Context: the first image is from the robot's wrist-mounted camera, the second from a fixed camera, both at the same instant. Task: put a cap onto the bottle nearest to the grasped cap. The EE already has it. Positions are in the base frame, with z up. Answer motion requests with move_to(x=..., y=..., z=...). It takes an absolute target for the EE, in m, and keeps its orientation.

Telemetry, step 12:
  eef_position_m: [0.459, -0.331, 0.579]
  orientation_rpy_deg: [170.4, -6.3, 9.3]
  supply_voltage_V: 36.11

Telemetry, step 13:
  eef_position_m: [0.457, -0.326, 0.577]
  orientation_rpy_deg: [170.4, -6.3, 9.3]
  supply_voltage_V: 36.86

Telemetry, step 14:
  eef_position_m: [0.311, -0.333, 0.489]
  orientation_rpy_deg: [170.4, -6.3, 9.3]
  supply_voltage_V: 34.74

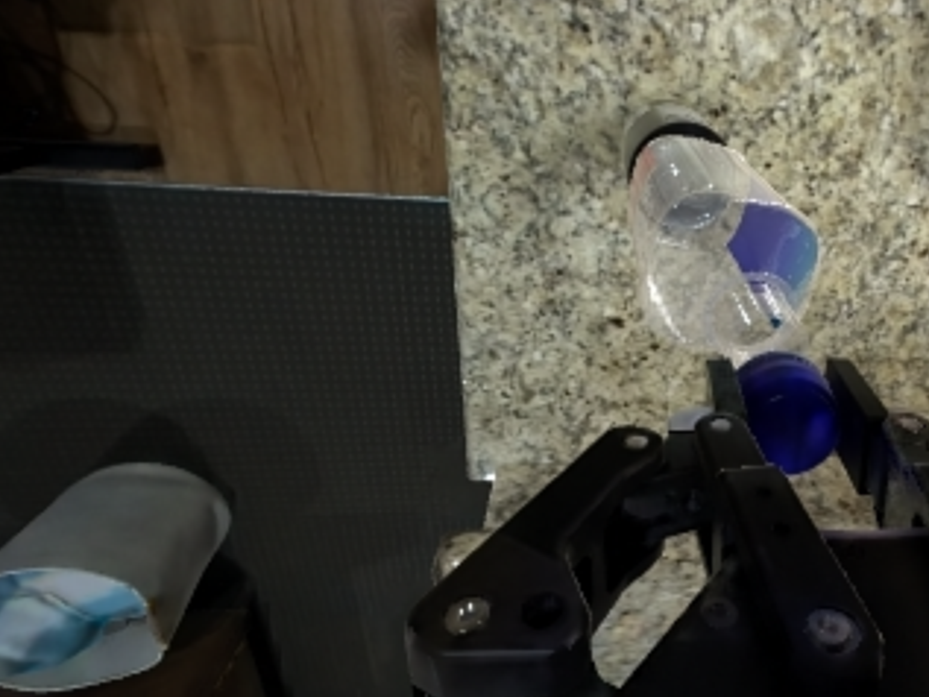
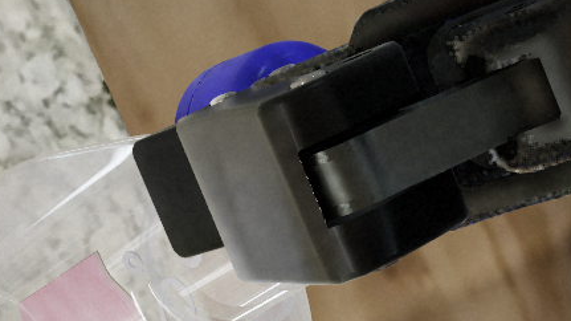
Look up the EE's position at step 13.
[0.457, -0.326, 0.577]
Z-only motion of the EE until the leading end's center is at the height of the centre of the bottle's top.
move_to(x=0.311, y=-0.333, z=0.483)
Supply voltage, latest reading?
34.74 V
